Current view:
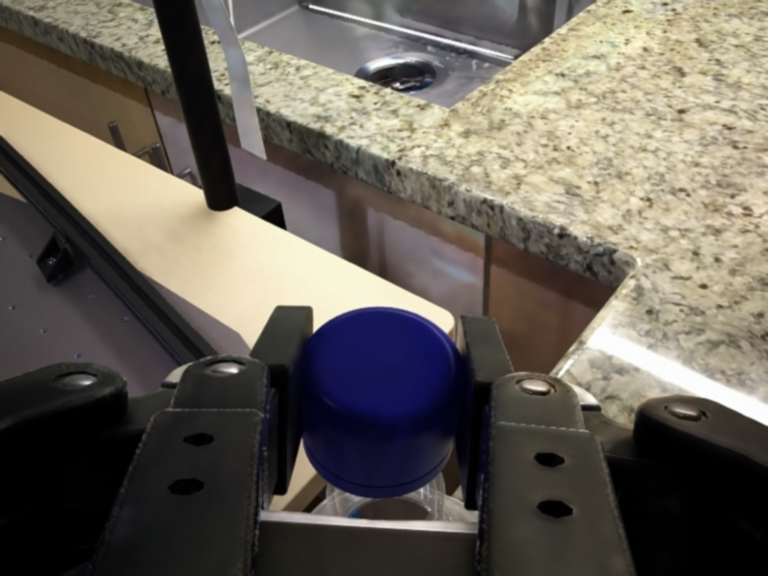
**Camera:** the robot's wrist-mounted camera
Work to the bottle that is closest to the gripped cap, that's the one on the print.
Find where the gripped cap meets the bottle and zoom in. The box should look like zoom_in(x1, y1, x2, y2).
zoom_in(260, 286, 550, 576)
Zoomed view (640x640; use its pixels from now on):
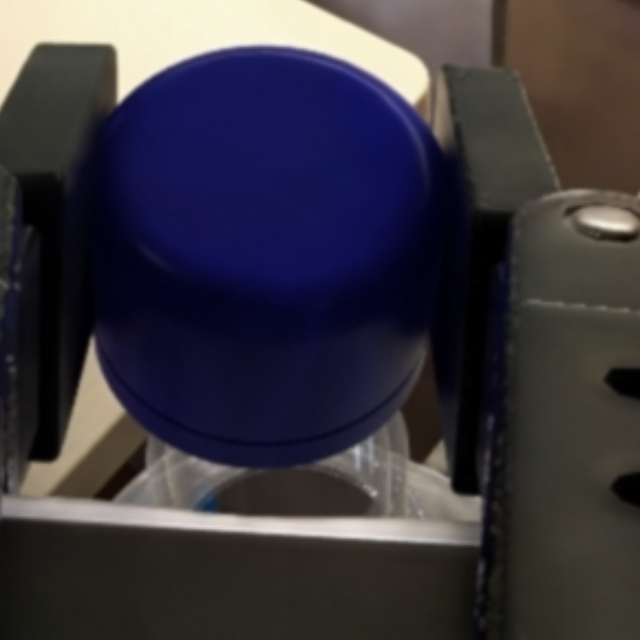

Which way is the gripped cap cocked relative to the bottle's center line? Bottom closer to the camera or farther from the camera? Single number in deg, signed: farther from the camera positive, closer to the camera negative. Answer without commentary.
1

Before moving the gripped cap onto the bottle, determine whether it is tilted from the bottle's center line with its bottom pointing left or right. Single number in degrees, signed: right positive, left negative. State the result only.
-6

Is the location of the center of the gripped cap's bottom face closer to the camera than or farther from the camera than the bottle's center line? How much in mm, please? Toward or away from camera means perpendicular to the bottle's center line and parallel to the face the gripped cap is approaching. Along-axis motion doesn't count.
2.6 mm farther
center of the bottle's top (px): (276,449)
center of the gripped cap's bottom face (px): (260,321)
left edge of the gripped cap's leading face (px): (92,333)
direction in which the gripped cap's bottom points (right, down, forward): [-0.04, 0.72, 0.69]
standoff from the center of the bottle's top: 17.2 mm
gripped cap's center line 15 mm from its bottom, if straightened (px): (247,215)
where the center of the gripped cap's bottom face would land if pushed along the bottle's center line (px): (273,426)
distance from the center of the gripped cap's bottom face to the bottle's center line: 2.6 mm
